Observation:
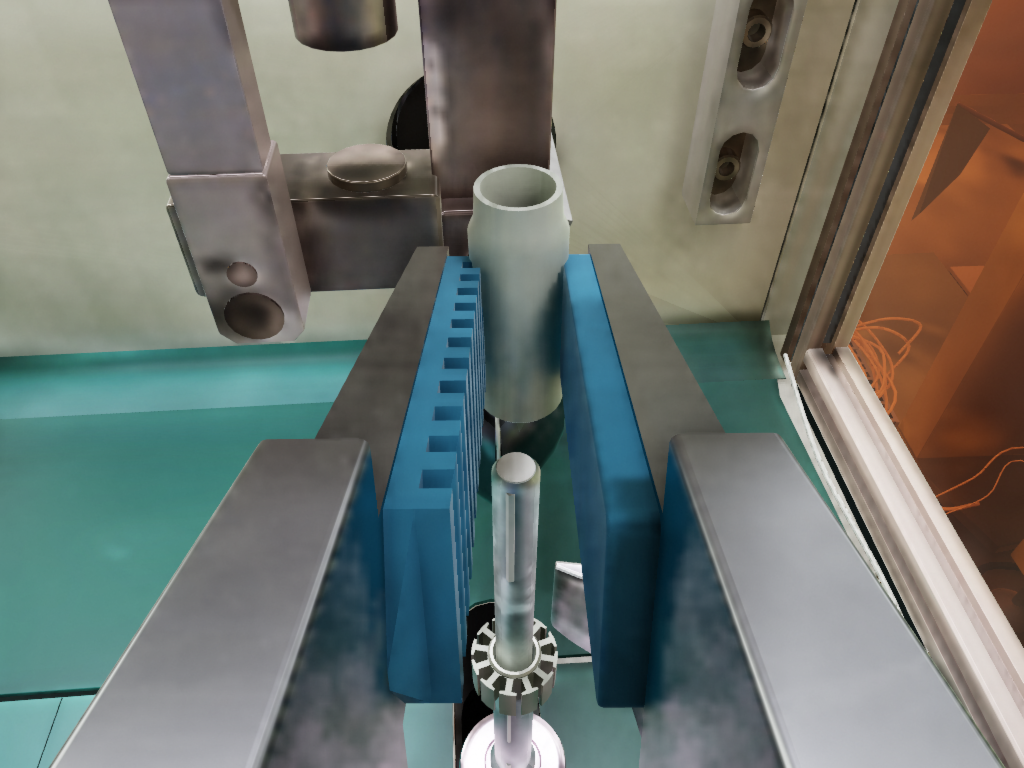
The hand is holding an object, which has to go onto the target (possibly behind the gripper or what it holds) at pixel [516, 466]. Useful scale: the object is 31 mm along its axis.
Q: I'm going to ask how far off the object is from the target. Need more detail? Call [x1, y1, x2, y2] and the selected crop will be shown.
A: [290, 160, 730, 600]
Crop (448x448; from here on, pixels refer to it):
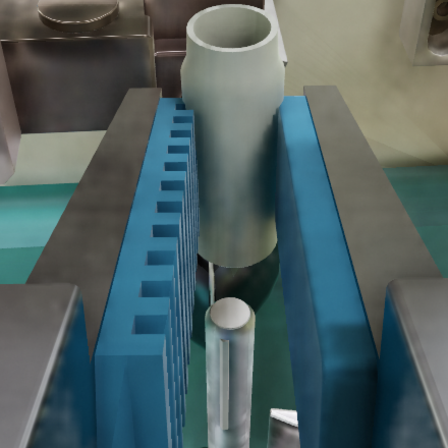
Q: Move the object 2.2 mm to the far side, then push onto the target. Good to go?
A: Yes. It's already straight, so go ahead.
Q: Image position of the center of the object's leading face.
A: (234,238)
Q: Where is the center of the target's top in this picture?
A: (230,312)
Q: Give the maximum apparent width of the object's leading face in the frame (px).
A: 86
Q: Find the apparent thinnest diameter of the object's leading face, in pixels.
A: 61
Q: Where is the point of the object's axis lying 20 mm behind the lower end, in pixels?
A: (233,111)
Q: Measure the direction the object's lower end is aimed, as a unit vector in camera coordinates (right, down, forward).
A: [0.02, 0.71, 0.71]
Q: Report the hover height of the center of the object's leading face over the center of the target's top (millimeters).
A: 17.7
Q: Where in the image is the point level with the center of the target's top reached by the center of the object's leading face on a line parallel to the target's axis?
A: (233,324)
